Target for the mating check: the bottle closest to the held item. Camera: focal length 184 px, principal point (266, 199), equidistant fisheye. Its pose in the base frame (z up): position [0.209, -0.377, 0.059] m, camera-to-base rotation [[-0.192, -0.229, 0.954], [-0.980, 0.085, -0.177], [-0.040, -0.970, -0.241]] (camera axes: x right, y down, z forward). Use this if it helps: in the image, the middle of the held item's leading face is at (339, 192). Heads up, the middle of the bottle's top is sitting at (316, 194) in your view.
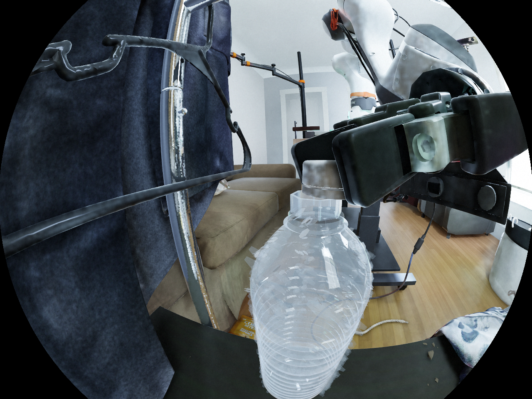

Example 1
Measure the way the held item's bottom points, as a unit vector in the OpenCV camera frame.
[0.04, 0.98, 0.20]

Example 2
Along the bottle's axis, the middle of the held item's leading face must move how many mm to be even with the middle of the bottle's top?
3 mm

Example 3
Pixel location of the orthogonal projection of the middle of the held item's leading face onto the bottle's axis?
(316, 187)

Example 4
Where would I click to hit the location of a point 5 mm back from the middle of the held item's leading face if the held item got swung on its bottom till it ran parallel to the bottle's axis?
(339, 179)

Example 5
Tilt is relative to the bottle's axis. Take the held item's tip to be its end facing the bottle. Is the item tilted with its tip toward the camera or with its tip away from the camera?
It's tilted 2° with its tip toward the camera.

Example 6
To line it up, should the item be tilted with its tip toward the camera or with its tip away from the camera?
Tilt it 2° with its tip away from the camera.

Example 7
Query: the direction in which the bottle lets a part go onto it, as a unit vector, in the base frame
[0.00, 0.00, -1.00]

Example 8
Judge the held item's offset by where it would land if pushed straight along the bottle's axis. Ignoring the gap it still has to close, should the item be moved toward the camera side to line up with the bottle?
No

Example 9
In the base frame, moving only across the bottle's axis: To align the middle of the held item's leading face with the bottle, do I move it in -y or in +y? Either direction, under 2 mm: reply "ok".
+y

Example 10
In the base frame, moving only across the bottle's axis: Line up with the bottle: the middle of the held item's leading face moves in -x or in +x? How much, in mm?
13 mm +x

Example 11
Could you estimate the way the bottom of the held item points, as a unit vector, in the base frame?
[-0.04, 0.01, -1.00]

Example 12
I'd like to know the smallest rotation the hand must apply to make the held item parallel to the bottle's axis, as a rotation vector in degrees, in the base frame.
[-1, -2, 0]
